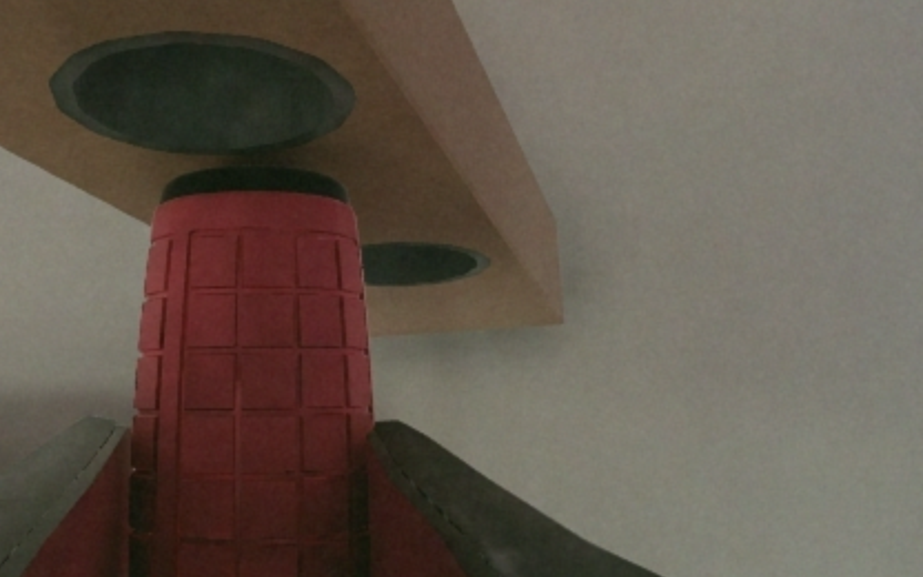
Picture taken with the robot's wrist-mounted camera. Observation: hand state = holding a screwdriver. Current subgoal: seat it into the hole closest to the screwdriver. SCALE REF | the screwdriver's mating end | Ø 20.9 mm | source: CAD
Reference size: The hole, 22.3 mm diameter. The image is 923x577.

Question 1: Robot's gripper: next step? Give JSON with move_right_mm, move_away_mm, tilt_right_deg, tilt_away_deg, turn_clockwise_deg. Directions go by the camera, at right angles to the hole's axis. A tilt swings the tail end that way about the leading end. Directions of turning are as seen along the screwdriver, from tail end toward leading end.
{"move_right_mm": -4.7, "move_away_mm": -10.1, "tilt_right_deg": -1, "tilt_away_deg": -7, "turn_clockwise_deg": 0}
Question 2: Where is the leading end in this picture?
[255, 174]
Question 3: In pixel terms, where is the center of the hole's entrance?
[205, 102]
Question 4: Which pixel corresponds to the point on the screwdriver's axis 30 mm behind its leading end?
[253, 500]
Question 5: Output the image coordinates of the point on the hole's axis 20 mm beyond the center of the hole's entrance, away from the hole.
[196, 331]
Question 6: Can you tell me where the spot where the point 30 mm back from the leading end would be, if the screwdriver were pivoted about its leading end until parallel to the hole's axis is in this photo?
[248, 502]
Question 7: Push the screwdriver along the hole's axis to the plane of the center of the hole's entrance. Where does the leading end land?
[255, 146]
